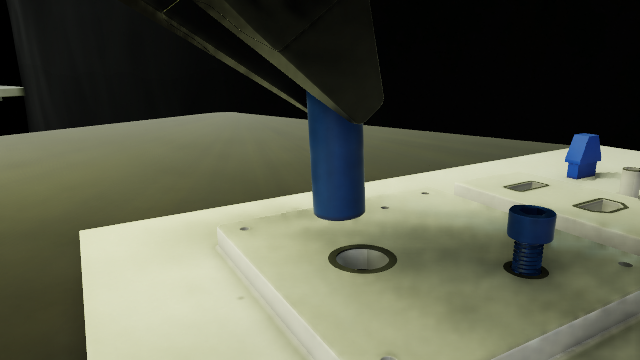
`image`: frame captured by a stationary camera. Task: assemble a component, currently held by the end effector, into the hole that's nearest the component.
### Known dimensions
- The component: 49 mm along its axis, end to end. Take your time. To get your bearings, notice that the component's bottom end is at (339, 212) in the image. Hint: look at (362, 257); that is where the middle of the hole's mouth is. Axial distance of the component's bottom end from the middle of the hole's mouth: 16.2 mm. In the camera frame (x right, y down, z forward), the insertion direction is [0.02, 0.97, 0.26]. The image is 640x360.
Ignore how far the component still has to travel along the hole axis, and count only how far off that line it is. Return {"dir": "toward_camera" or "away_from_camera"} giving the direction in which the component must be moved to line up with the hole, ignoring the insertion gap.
{"dir": "away_from_camera"}
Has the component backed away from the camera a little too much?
No
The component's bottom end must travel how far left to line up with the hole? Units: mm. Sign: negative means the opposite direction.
-7.3
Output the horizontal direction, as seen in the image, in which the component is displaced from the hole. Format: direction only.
left
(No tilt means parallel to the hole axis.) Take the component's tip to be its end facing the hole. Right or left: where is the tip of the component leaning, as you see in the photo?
right
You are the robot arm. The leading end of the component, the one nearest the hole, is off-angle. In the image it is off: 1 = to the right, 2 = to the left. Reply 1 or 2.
1
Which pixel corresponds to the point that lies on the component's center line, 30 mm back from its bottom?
(335, 115)
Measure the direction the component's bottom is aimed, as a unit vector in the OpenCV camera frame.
[0.05, 0.96, 0.27]
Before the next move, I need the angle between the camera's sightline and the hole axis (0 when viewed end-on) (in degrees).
65°
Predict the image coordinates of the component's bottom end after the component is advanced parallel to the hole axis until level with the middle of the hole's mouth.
(339, 260)
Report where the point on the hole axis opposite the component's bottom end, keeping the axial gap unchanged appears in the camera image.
(362, 210)
